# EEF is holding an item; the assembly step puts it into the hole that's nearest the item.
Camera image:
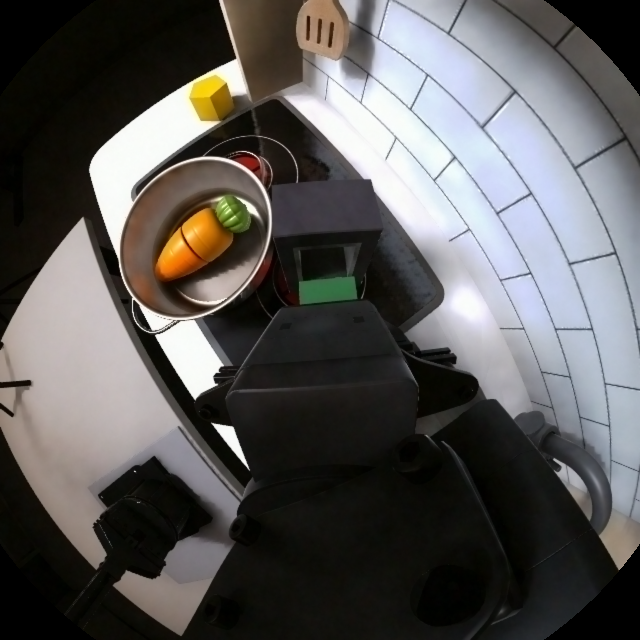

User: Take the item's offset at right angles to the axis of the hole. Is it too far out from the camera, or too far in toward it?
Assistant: Too far out from the camera, 4.5 mm.
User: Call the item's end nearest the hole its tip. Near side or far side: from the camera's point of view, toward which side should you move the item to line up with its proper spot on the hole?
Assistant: Near side
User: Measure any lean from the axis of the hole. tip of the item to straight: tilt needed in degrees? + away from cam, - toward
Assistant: -9°
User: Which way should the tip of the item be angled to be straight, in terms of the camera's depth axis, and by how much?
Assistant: Toward the camera, 9°
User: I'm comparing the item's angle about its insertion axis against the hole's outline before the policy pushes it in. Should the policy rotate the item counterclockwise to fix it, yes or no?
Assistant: No.
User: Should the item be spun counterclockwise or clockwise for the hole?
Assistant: Clockwise
